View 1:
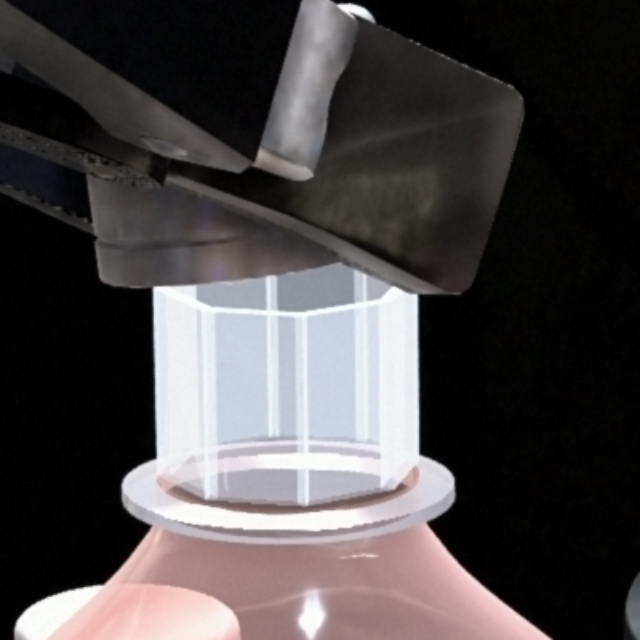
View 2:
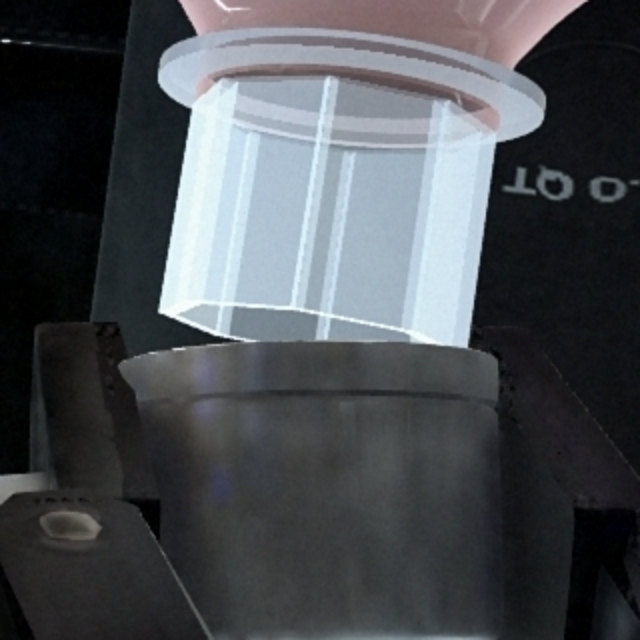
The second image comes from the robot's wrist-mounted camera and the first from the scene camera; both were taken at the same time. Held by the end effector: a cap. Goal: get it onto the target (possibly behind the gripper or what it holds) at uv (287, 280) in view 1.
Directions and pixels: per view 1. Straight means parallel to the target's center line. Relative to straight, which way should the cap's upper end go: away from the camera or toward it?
Its upper end should go toward the camera.
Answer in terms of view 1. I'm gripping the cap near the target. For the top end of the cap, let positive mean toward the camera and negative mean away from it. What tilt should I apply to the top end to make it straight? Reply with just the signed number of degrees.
7
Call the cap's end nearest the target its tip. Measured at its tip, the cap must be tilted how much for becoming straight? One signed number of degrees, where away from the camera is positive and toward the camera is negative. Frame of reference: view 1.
+7°
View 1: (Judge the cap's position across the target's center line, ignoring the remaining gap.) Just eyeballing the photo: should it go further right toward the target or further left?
It should go further right.
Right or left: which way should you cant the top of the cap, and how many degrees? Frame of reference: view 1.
Right, 8 degrees
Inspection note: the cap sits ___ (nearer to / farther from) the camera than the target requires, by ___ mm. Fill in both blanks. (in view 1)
Nearer to, 3 mm
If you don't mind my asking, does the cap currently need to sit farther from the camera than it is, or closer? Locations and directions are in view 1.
farther
